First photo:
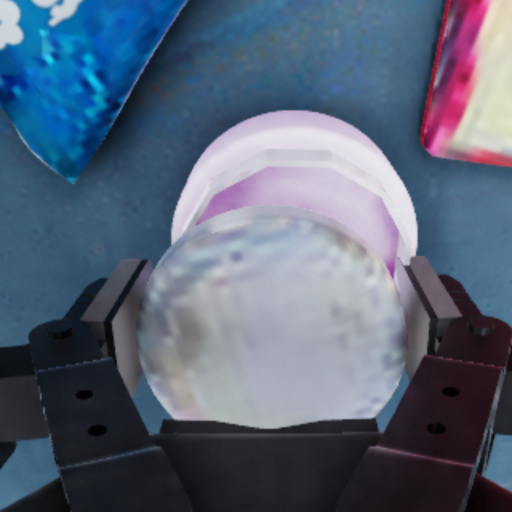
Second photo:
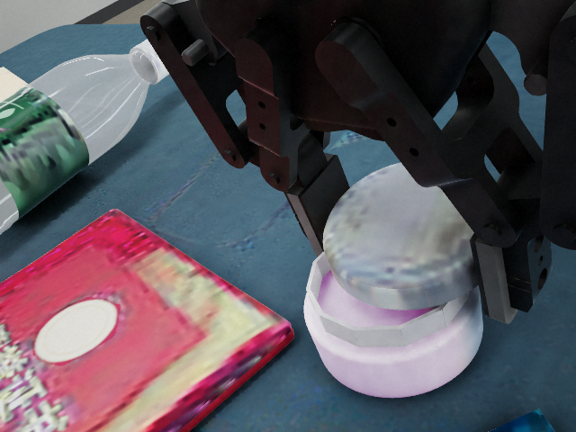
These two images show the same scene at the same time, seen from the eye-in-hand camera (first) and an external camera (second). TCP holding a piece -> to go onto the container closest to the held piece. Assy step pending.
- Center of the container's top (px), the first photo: (295, 269)
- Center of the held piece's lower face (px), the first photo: (272, 330)
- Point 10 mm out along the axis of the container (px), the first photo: (297, 292)
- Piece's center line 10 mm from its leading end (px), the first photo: (271, 351)
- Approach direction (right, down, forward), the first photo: [-0.04, -0.33, 0.94]
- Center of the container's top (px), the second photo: (384, 270)
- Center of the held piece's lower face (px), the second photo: (415, 238)
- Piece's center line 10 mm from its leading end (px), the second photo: (408, 217)
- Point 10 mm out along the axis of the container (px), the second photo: (378, 247)
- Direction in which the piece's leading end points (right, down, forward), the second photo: [0.34, 0.71, 0.62]
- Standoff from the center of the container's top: 5.5 mm
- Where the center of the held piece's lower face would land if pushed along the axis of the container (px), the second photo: (418, 250)
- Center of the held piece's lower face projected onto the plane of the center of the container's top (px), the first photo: (271, 317)

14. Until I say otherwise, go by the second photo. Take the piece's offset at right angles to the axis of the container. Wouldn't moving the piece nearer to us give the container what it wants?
Yes

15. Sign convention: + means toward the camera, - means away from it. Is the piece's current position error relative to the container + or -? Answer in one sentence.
The error is -.

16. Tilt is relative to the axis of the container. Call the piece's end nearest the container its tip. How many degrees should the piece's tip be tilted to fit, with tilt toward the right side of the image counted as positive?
-4°

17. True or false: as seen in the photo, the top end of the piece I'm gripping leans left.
True

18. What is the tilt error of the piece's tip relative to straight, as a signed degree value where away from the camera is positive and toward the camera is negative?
+5°

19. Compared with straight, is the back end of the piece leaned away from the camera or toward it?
Toward the camera
